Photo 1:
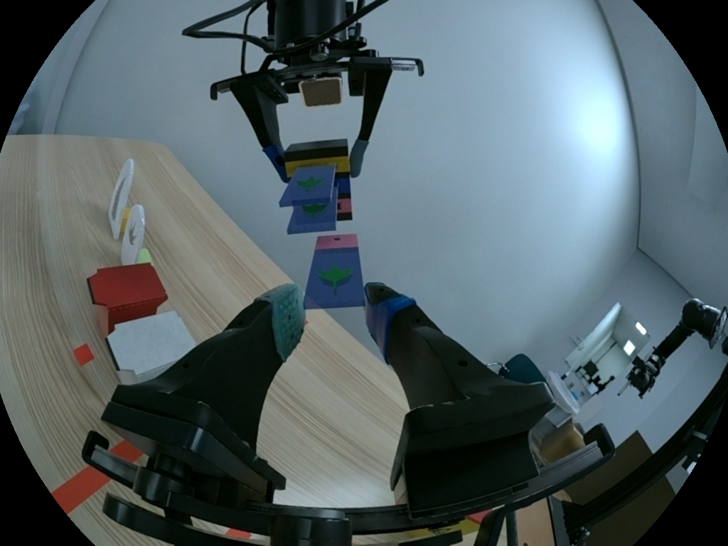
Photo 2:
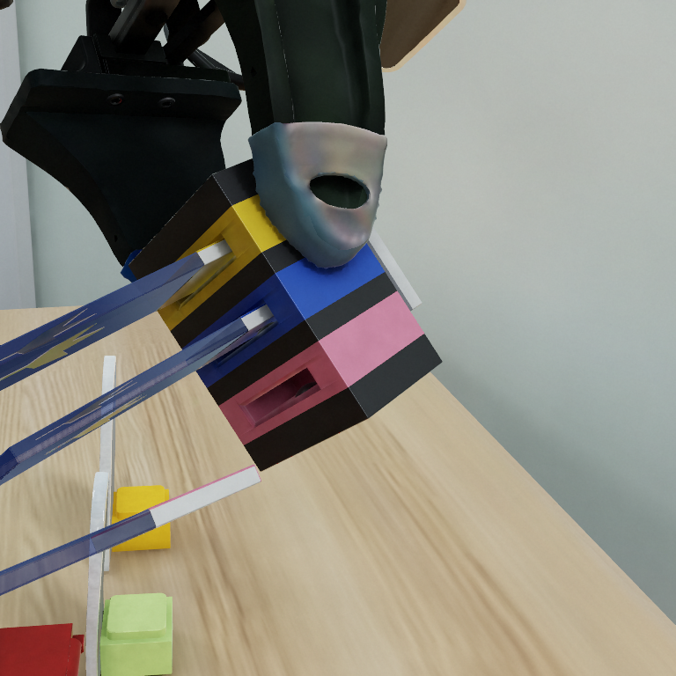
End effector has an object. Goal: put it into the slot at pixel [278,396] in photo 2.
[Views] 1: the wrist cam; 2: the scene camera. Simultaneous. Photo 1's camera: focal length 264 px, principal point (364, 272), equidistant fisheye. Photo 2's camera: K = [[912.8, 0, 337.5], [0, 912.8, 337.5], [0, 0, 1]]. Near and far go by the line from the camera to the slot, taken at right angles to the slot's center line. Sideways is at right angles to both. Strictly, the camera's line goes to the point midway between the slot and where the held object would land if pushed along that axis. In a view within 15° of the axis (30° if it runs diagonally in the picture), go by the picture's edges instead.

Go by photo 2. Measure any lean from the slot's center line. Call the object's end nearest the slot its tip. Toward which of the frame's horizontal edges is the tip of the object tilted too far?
Toward the bottom edge
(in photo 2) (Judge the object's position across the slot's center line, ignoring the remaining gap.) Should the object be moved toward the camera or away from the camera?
away from the camera
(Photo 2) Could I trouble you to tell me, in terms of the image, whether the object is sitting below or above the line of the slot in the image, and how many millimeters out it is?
Below, 8.9 mm
